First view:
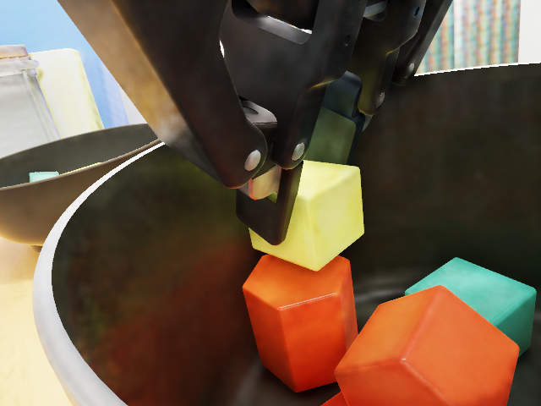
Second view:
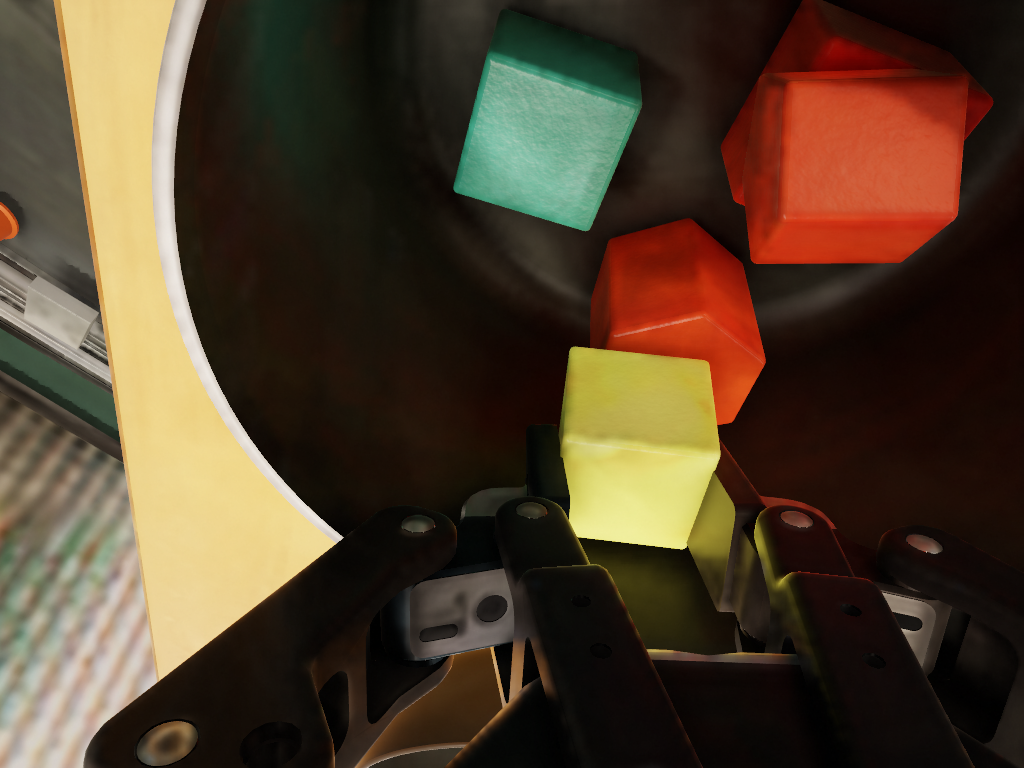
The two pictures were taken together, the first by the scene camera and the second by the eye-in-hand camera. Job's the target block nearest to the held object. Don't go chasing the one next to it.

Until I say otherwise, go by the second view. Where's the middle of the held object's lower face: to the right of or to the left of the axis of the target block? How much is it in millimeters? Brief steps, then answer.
Leading end at (628, 403), target block at (675, 381)
Gap along the axis ≈ 6.8 mm
Pushed straight on, it lands at (627, 383)
Its miss has a component of 47.6 px to the left
Scale that way ≈ 4.26 px/mm
Offset = 47.6 / 4.26 = 11.2 mm
Answer: left, 11.2 mm
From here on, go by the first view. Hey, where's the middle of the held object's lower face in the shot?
(307, 241)
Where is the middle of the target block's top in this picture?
(296, 272)
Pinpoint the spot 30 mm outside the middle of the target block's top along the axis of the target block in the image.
(283, 200)
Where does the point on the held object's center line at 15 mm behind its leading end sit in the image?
(303, 207)
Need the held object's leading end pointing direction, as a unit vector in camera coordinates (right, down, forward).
[0.15, 0.91, 0.39]
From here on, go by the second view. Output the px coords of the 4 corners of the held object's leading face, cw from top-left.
(570, 343), (709, 357), (679, 456), (557, 442)
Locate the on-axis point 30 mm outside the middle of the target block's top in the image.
(685, 481)
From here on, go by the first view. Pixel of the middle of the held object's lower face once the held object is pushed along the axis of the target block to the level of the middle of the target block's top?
(310, 256)
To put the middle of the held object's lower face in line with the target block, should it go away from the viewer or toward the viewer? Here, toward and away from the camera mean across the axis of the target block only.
toward
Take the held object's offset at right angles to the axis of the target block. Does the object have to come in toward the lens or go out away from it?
in
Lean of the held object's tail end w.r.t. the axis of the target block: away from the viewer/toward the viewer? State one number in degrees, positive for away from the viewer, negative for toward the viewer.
1
